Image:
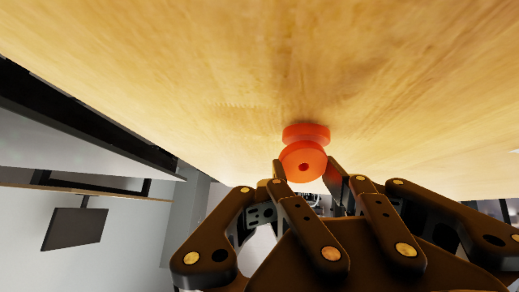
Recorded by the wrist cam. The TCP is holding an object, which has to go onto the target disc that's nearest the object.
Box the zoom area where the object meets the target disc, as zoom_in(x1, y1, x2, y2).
zoom_in(240, 100, 340, 200)
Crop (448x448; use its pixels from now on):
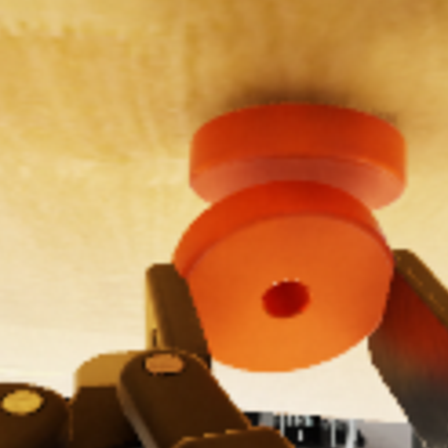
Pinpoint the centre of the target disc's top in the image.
(294, 192)
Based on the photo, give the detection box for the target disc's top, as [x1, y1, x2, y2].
[188, 155, 406, 222]
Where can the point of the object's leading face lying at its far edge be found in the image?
(289, 336)
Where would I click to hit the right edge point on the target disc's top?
(406, 194)
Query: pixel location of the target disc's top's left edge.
(187, 189)
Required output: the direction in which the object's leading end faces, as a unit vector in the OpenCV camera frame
[-0.04, -0.60, 0.80]
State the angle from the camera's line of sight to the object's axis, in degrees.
42°
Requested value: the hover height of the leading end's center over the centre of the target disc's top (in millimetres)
12.5 mm
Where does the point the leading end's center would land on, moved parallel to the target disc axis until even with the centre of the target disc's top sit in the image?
(277, 195)
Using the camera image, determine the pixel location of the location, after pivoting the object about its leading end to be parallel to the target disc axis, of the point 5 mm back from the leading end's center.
(274, 290)
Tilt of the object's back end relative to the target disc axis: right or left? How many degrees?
right, 12°
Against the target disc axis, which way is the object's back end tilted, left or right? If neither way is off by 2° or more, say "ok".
right
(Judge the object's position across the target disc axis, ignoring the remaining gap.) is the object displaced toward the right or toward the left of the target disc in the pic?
toward the left
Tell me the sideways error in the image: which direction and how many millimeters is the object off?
Left, 3.0 mm
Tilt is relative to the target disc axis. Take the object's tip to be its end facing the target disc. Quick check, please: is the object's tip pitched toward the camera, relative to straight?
No
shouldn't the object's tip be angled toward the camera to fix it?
yes
